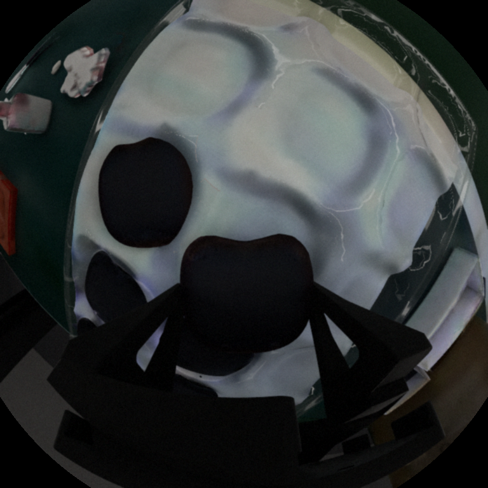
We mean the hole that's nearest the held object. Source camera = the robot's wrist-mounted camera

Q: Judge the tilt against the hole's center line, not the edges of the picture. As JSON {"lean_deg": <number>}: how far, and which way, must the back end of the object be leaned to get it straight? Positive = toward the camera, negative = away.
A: {"lean_deg": -9.0}
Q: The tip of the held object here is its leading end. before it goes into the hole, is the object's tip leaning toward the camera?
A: no
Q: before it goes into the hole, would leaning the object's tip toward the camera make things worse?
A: no
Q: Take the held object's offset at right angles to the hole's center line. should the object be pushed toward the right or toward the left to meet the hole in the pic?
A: toward the right
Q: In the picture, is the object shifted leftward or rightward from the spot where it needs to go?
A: It's shifted leftward.
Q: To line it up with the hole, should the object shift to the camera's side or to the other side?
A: the camera's side
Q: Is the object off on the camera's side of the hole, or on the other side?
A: the other side
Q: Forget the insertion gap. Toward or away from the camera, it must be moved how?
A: Toward the camera
